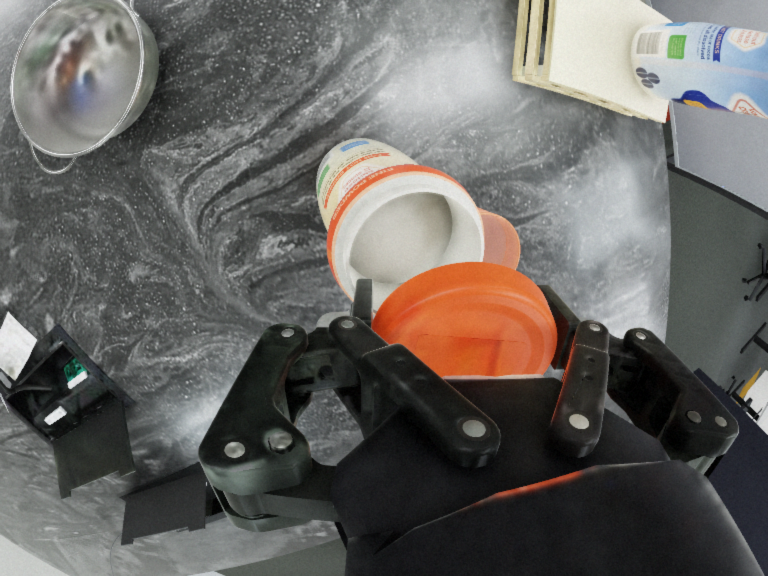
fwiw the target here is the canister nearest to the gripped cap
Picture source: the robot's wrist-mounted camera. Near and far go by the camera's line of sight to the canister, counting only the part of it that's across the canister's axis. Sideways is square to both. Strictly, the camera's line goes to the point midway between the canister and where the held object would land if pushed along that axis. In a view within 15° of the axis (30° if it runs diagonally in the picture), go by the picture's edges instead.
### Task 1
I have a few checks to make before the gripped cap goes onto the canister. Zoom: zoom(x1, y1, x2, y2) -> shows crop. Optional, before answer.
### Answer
zoom(270, 100, 670, 500)
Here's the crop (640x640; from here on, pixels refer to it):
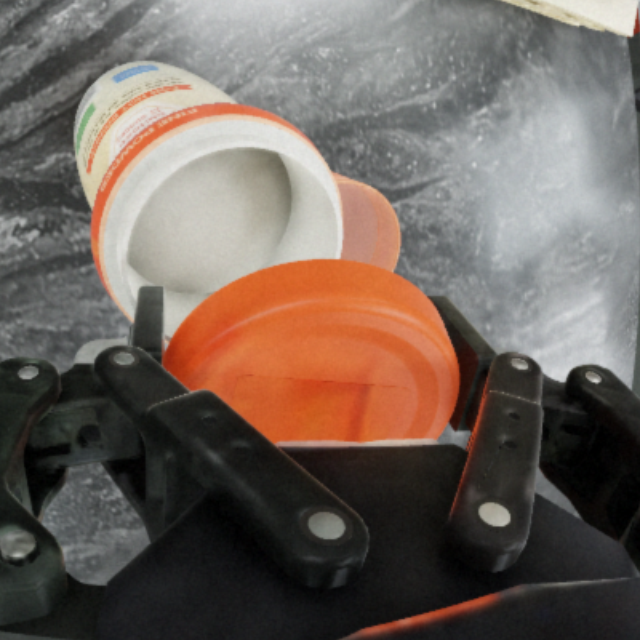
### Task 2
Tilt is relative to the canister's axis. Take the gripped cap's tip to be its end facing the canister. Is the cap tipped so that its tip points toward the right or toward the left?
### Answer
Its tip points toward the right.
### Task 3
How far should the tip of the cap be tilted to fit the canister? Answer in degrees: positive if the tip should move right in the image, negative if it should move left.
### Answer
-16°
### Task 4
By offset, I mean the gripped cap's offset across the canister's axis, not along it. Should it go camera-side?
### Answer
Yes.
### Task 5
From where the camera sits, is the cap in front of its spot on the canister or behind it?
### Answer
behind
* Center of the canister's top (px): (237, 255)
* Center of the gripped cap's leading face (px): (307, 381)
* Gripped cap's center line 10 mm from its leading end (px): (312, 411)
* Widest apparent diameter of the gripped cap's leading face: 290 px
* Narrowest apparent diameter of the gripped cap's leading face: 208 px
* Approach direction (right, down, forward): [-0.22, -0.47, 0.86]
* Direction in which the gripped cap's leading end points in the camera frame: [0.01, -0.60, 0.80]
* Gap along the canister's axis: 0.0318 m
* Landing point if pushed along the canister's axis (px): (265, 319)
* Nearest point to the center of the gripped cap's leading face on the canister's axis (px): (279, 312)
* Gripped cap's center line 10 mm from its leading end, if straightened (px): (322, 405)
